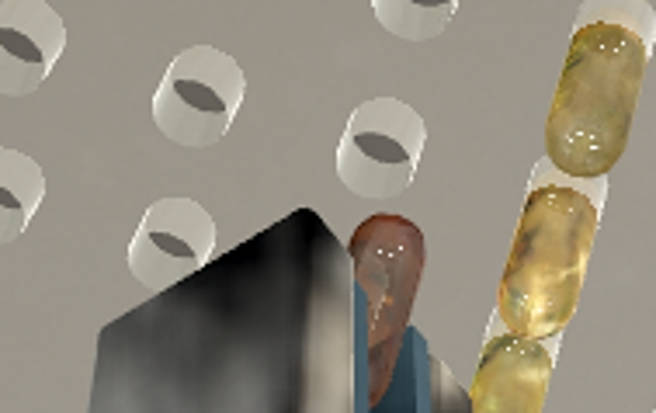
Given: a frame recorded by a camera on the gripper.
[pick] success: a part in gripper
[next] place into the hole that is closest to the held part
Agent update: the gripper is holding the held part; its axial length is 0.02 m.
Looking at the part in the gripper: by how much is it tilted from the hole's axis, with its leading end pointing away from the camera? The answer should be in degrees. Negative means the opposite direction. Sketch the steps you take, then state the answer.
Leading end at (395,225)
10 mm back along its center line: (367,316)
If it were straight, that would be at (368,300)
The difference has a component of 16.2 px away from the camera
At about 10.78 px/mm, that's 16.2 / 10.78 = 1.5 mm
Its back end leans asin(1.5 / 10) = 9° that way, so its leading end points towards the camera
Answer: -9
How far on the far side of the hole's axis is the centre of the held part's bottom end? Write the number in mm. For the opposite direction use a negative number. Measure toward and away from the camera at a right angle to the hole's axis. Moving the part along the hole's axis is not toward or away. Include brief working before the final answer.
Leading end at (395,225), hole at (373,166)
Gap along the axis ≈ 10.9 mm
Pushed straight in, it lands at (422,150)
Its miss has a component of 31.9 px towards the camera
Scale that way ≈ 10.39 px/mm
Offset = 31.9 / 10.39 = 3.1 mm
Answer: -3.1
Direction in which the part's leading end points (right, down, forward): [0.22, -0.72, 0.66]
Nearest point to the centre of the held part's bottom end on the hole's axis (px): (344,241)
